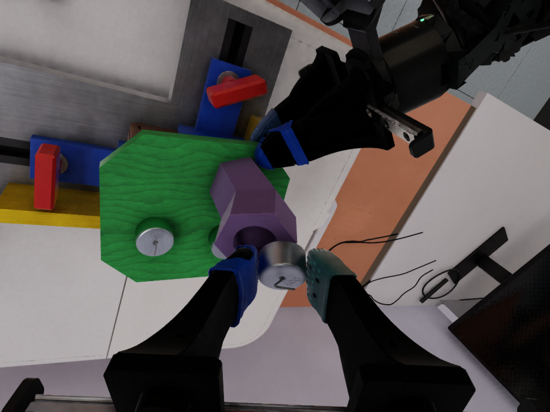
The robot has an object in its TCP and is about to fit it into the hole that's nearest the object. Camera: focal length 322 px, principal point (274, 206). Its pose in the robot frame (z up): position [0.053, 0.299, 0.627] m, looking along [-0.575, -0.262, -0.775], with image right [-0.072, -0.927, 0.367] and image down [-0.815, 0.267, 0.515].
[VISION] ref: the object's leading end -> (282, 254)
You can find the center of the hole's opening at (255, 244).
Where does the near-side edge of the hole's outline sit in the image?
(255, 226)
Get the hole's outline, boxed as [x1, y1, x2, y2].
[233, 226, 277, 260]
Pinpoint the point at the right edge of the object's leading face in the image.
(305, 255)
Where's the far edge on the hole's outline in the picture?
(254, 260)
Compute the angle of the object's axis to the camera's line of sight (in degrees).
55 degrees
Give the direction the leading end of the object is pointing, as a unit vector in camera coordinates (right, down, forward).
[0.02, -0.72, 0.69]
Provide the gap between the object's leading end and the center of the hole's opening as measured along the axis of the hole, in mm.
10.4 mm
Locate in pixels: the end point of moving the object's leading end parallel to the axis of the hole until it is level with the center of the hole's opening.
(282, 241)
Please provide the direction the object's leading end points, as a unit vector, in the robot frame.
[0.19, -0.39, -0.90]
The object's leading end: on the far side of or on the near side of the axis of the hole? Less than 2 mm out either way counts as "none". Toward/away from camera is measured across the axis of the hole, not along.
near side
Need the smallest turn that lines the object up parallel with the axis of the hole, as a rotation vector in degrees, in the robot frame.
[1, 12, -5]
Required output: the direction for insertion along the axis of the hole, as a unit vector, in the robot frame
[-0.04, -0.39, -0.92]
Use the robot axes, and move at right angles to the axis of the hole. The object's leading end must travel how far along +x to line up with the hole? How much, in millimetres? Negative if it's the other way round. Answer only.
-0.9
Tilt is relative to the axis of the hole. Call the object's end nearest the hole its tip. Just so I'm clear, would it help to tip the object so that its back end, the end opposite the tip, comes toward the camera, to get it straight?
Yes
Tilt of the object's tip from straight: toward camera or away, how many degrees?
Toward, 13°
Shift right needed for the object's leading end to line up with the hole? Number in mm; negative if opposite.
-15.3
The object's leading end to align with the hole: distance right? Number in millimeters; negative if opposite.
-15.3
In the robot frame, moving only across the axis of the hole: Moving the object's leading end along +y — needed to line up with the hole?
yes
